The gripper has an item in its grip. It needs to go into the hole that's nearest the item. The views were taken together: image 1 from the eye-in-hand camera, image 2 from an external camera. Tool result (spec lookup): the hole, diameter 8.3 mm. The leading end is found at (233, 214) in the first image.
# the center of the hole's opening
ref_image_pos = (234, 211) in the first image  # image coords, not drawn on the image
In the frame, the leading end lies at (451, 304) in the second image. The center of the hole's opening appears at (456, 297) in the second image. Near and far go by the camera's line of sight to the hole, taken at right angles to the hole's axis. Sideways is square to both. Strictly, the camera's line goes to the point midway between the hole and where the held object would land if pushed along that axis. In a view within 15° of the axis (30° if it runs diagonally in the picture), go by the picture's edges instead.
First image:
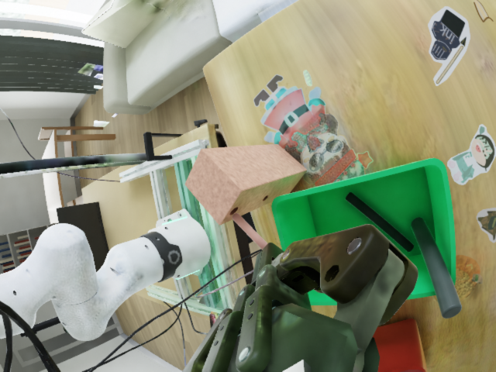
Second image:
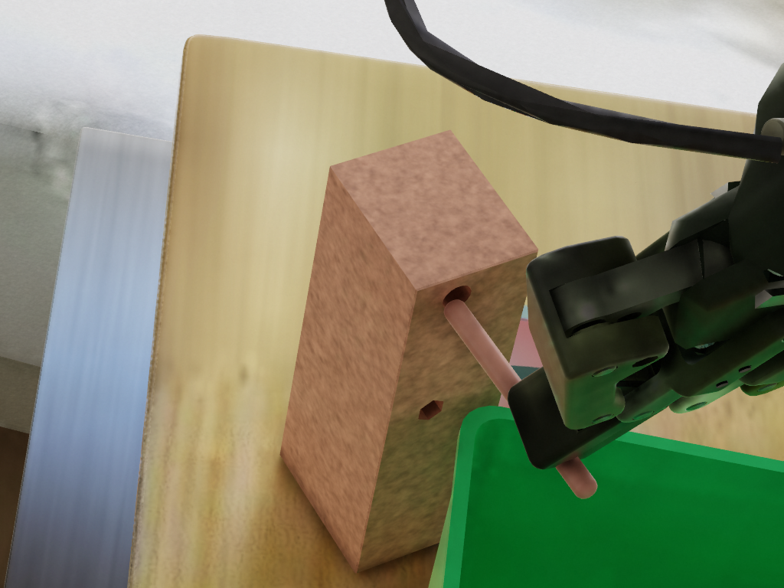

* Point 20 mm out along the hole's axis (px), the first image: (252, 230)
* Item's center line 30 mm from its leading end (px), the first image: (261, 243)
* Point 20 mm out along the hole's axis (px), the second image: (496, 353)
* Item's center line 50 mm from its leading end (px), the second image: (555, 447)
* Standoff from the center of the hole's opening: 1.5 mm
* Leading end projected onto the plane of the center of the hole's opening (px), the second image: (448, 300)
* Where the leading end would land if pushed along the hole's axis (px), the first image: (232, 213)
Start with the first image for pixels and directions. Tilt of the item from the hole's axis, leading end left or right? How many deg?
Left, 1°
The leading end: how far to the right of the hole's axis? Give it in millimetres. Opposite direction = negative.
-1.9
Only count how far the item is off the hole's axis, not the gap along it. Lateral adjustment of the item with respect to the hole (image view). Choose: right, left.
Right
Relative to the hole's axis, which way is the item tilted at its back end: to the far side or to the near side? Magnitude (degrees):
Near side, 1°
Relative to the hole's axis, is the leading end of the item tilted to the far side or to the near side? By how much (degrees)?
Far side, 1°
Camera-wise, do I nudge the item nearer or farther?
nearer
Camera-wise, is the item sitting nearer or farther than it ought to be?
farther
